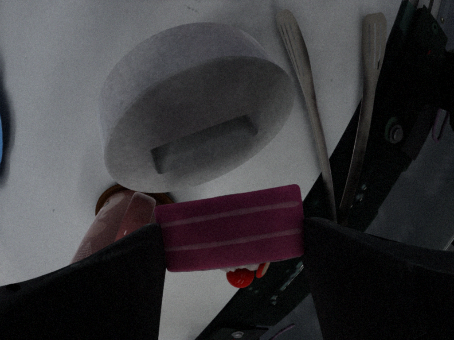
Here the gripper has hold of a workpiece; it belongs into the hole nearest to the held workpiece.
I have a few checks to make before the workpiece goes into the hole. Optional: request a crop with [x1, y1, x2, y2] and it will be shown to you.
[110, 70, 380, 340]
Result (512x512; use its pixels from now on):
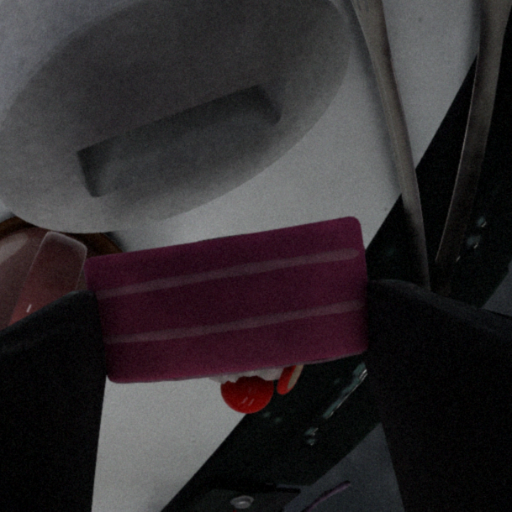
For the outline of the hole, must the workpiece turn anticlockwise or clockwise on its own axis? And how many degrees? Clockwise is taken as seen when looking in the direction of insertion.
clockwise, 10 degrees
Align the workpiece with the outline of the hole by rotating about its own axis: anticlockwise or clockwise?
clockwise
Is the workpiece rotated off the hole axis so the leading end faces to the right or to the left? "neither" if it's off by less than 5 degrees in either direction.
right
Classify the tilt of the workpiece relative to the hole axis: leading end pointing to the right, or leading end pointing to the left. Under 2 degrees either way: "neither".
right
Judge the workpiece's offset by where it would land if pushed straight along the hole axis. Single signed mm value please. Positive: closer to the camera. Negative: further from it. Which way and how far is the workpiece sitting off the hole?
8.7
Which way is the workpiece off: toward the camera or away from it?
Toward the camera, 8.7 mm.
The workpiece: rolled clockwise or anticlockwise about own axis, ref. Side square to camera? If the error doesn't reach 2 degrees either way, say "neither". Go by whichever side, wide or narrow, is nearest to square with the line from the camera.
anticlockwise
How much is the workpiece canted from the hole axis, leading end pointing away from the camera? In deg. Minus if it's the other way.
-13
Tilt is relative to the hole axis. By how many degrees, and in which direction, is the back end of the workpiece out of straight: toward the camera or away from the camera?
13°, away from the camera
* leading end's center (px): (225, 237)
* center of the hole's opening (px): (185, 138)
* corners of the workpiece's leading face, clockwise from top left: (80, 254), (364, 212), (343, 220), (117, 253)
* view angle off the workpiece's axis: 88 degrees
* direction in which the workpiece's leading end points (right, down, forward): [-0.14, -0.98, 0.15]
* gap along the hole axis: 36.5 mm
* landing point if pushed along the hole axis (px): (172, 128)
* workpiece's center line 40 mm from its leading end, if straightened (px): (295, 377)
